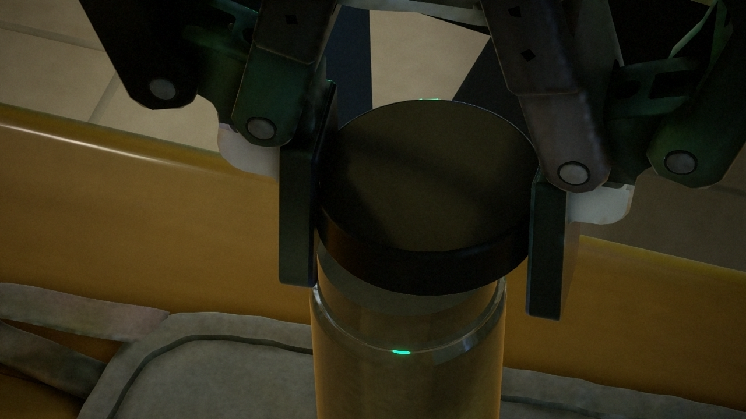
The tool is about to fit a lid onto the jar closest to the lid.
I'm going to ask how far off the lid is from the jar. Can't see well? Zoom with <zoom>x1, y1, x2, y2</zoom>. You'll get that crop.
<zoom>240, 29, 630, 419</zoom>
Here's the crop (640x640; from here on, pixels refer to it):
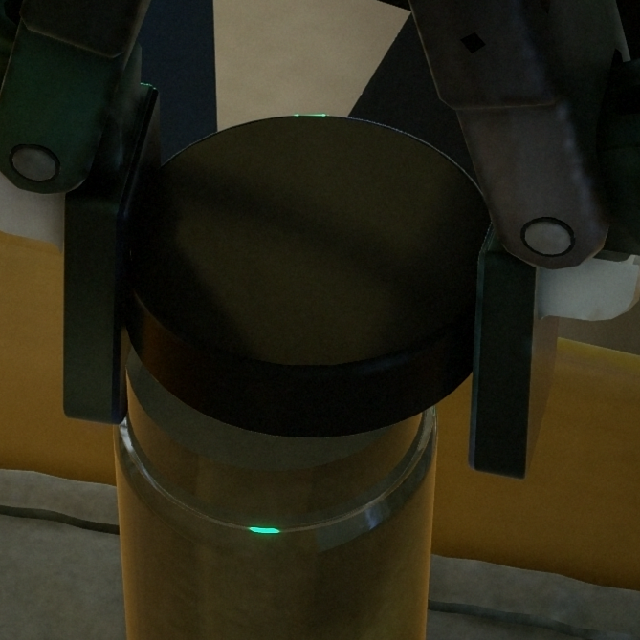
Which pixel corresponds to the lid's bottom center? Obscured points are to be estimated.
(309, 303)
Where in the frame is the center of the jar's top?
(275, 348)
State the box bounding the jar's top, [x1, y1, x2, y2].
[125, 234, 425, 469]
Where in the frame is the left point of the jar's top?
(123, 348)
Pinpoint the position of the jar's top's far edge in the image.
(276, 233)
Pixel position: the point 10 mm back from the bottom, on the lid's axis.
(310, 241)
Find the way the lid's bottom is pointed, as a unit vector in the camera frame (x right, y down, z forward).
[0.02, 0.71, 0.70]
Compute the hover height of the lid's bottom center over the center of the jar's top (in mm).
7.9
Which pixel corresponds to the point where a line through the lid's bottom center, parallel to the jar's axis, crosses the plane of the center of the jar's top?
(309, 345)
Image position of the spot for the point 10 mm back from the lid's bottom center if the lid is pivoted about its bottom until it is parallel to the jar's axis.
(310, 248)
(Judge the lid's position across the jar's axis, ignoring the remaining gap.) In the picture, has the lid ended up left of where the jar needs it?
No
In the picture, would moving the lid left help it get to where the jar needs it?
Yes
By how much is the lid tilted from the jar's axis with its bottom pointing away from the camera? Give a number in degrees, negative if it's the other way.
-6
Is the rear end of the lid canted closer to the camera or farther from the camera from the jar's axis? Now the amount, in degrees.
6 deg farther
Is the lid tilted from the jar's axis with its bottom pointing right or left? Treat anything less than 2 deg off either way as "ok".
ok
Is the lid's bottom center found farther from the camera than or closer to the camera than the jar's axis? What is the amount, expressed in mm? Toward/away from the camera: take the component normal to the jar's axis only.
0.5 mm farther
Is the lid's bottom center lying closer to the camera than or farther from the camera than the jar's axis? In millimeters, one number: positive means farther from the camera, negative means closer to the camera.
0.5
